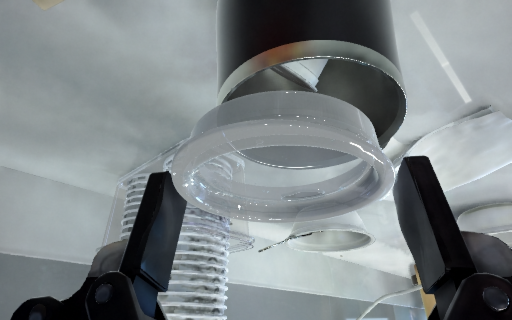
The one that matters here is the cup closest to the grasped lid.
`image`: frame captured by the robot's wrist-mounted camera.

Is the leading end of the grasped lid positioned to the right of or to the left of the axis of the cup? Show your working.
Leading end at [281, 151], cup at [307, 127]
Gap along the axis ≈ 13.9 mm
Pushed straight in, it lands at [280, 123]
Its miss has a component of 26.5 px left
Scale that way ≈ 2.37 px/mm
Offset = 26.5 / 2.37 = 11.2 mm
Final answer: left

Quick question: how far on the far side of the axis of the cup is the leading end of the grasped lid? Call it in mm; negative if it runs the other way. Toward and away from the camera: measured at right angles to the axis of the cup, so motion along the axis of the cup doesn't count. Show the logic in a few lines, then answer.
Leading end at [281, 151], cup at [307, 127]
Gap along the axis ≈ 13.9 mm
Pushed straight in, it lands at [280, 123]
Its miss has a component of 6.5 px to the near side
Scale that way ≈ 1.37 px/mm
Offset = 6.5 / 1.37 = 4.7 mm
Final answer: -4.7

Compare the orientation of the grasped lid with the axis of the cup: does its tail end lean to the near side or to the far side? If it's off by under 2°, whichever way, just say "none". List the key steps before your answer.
If it were straight, the grasped lid would be seen about 59° from end-on
It's seen about 59° from end-on
Its tail end leans 59 - 59 = 0°
Final answer: none

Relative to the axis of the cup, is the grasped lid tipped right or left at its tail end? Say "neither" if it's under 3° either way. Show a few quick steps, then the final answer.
Leading end at [281, 151]
20 mm back along its center line: [283, 198]
If it were straight, that would be at [283, 198]
The difference has a component of 0.1 px left
At about 2.74 px/mm, that's 0.1 / 2.74 = 0.0 mm
Its tail end leans asin(0.0 / 20) = 0° that way
Final answer: neither

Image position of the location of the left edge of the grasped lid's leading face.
[194, 156]

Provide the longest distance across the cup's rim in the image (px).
181 px

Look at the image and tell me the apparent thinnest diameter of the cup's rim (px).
106 px

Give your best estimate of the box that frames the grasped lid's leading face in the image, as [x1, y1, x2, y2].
[189, 89, 375, 187]

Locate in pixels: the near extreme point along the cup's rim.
[308, 60]

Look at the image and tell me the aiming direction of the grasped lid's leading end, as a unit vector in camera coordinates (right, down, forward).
[0.02, -0.88, 0.48]

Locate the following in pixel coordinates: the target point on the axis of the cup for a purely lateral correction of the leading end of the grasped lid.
[309, 155]

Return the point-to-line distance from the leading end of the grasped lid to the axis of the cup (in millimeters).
12.1 mm
